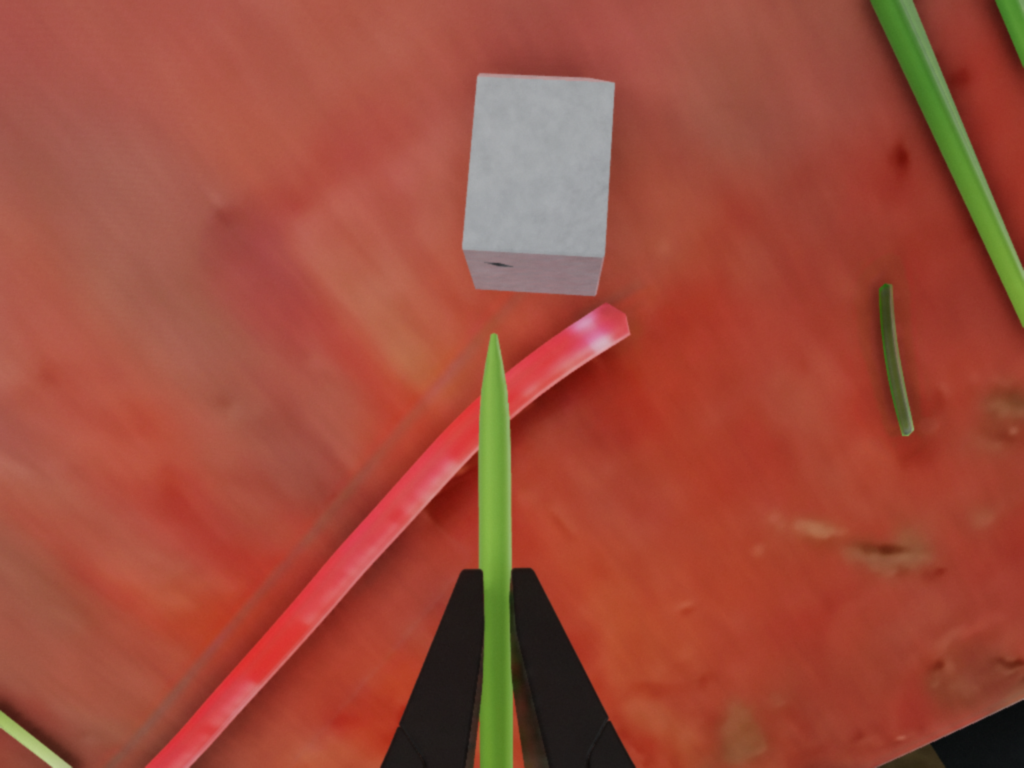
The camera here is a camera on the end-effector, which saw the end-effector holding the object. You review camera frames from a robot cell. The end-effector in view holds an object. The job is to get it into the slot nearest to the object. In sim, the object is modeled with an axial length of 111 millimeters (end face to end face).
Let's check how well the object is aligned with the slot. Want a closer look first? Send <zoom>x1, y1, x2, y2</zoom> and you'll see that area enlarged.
<zoom>340, 200, 630, 490</zoom>
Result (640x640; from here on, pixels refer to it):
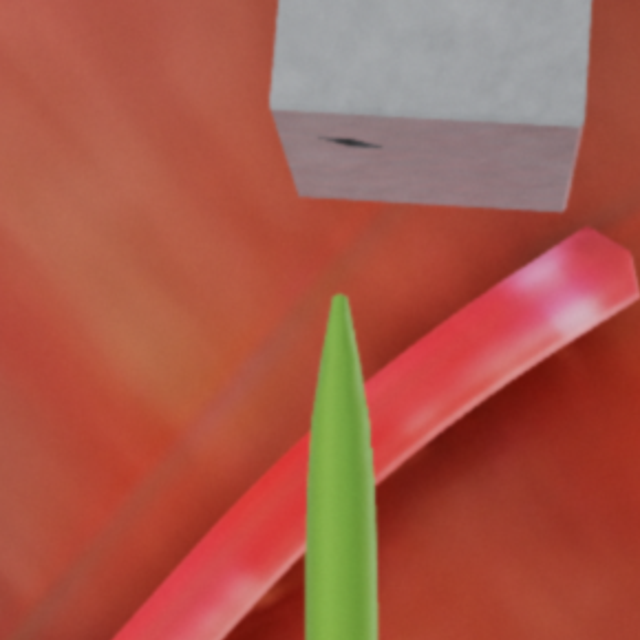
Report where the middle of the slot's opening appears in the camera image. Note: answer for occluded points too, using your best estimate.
[352, 142]
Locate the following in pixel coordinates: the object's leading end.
[340, 293]
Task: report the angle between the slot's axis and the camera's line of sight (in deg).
72.3 degrees
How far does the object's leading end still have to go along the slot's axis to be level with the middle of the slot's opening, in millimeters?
15.7 mm
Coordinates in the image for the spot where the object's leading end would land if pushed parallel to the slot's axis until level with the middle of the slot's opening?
[352, 135]
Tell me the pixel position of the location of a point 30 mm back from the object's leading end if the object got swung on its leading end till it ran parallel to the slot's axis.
[314, 612]
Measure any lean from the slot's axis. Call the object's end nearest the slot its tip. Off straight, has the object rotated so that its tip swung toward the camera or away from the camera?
Away from the camera
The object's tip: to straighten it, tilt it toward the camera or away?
Toward, by 2.4°.
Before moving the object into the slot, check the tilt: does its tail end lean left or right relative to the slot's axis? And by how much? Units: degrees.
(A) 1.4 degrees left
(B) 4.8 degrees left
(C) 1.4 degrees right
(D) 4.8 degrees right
D
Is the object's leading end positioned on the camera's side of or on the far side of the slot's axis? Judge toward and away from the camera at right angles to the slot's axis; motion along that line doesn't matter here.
camera's side
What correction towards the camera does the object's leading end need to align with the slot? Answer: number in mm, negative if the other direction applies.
-2.4
